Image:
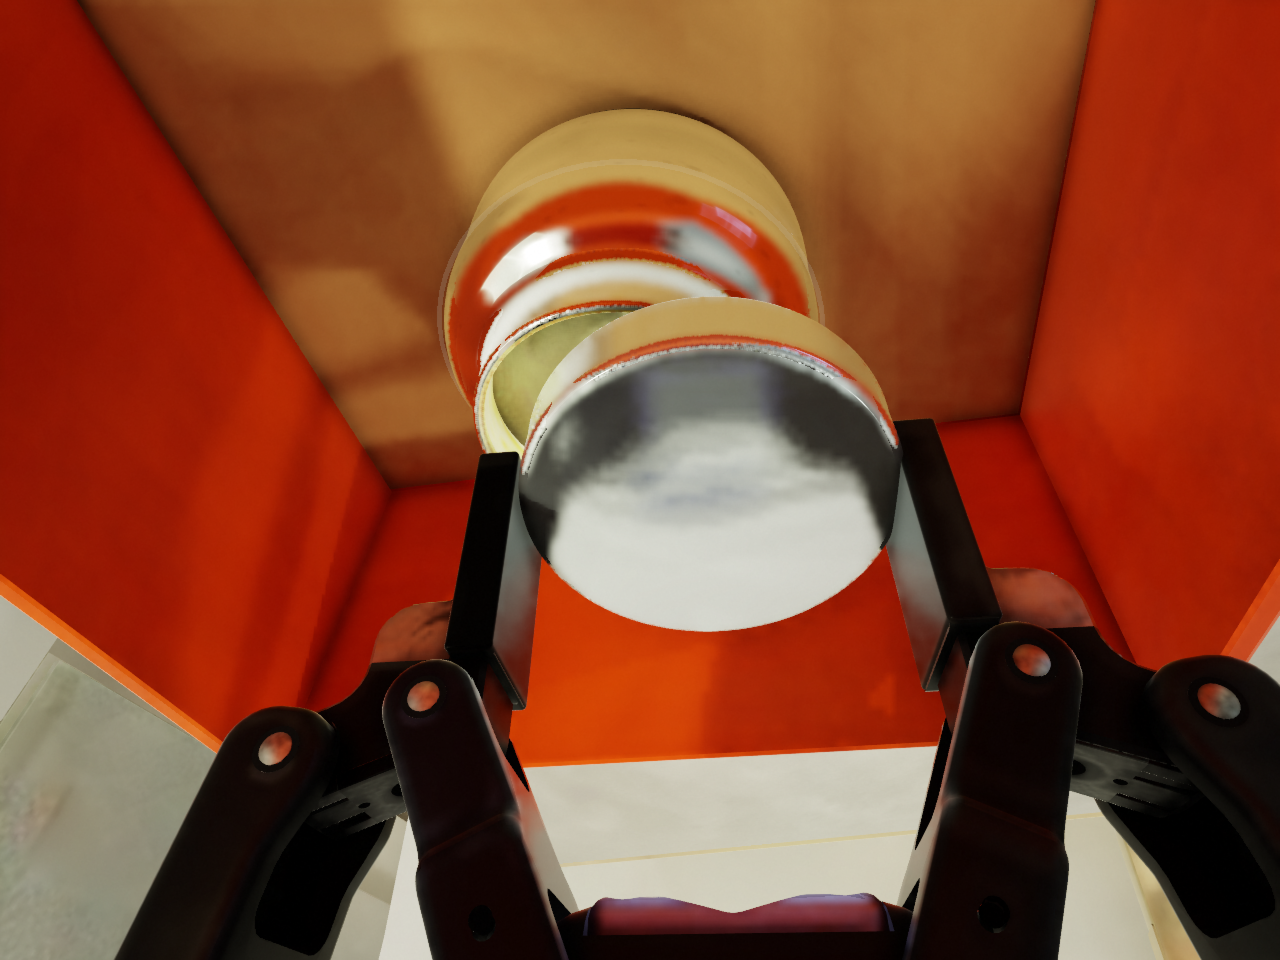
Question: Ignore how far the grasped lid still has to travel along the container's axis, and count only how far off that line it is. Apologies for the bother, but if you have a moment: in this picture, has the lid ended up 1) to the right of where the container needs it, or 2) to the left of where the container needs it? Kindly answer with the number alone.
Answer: 1
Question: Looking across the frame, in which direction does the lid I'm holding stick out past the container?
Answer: To the right.
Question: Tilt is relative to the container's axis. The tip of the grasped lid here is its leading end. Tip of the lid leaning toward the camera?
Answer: No
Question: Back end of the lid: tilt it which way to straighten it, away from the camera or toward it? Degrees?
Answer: Away from the camera, 6°
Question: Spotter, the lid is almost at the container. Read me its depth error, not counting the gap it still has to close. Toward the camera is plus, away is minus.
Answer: +5.1 mm
